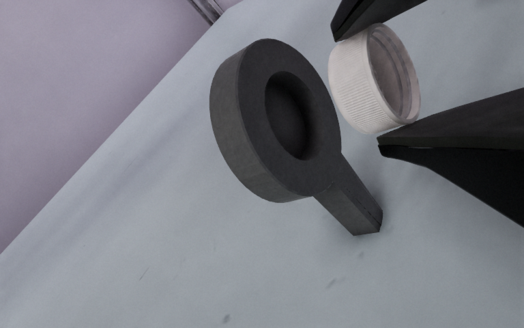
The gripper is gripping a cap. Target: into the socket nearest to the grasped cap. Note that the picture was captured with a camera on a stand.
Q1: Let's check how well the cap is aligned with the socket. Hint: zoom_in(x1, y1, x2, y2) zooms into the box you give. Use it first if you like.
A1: zoom_in(180, 0, 430, 250)
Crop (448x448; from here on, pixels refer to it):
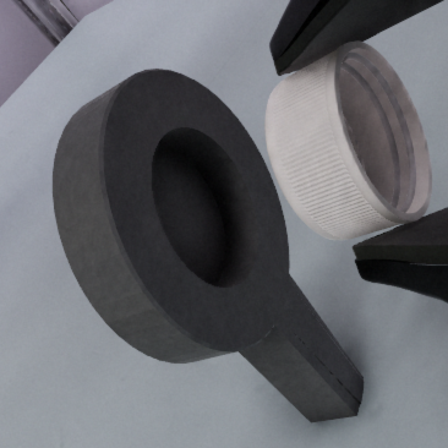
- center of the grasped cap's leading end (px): (312, 161)
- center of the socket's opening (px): (208, 206)
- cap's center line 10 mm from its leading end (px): (364, 139)
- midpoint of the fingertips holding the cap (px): (388, 133)
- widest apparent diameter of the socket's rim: 168 px
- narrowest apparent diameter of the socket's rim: 93 px
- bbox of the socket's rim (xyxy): [151, 127, 257, 287]
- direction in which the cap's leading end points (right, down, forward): [-0.69, 0.23, 0.68]
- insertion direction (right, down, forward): [-0.72, 0.24, 0.65]
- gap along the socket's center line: 23.2 mm
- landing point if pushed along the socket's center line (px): (207, 205)

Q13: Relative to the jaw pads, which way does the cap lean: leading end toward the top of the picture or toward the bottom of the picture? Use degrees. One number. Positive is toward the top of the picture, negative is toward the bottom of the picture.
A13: 0

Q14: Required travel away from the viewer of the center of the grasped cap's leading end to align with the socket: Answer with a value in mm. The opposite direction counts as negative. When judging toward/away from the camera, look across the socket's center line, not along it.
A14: +0.1

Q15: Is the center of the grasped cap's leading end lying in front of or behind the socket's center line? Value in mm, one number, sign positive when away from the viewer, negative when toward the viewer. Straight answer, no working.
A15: -0.1

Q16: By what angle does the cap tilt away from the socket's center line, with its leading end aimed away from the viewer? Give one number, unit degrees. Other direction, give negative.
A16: +3
